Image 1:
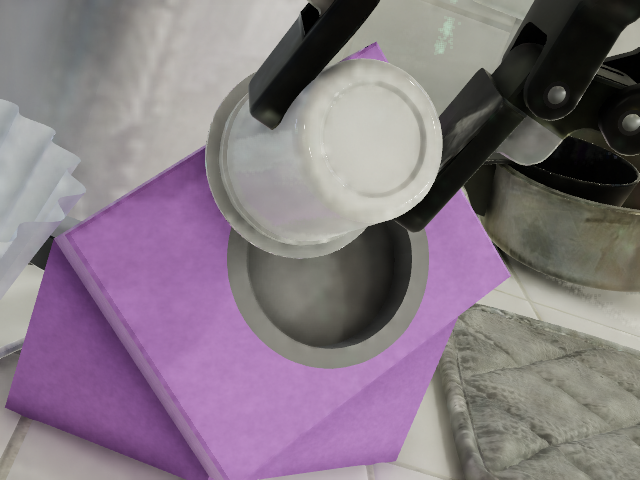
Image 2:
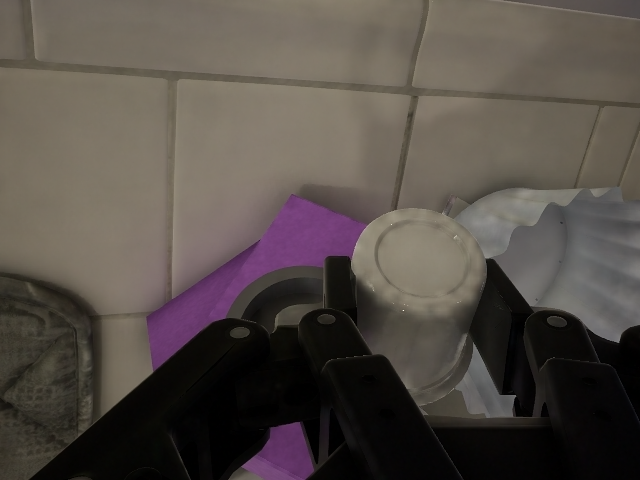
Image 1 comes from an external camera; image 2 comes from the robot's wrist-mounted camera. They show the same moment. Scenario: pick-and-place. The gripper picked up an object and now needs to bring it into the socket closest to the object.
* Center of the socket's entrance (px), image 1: (331, 259)
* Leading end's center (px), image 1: (298, 160)
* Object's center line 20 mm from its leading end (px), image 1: (329, 152)
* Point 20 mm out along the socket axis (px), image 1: (360, 257)
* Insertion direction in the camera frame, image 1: [-0.37, 0.04, 0.93]
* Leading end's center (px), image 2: (396, 333)
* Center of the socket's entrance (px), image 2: (305, 335)
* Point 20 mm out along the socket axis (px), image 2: (308, 308)
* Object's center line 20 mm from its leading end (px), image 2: (406, 303)
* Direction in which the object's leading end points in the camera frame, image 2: [-0.05, 0.59, 0.81]
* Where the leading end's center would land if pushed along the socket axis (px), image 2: (385, 364)
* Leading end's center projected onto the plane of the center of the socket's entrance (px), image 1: (268, 170)

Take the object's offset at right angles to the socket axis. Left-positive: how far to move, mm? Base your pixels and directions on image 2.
30.4 mm

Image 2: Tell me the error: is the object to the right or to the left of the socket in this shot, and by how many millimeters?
To the right, 30.4 millimeters

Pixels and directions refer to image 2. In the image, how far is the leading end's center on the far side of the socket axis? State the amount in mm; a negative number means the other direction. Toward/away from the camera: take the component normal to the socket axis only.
-4.2

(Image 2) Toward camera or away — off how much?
4.2 mm toward the camera.
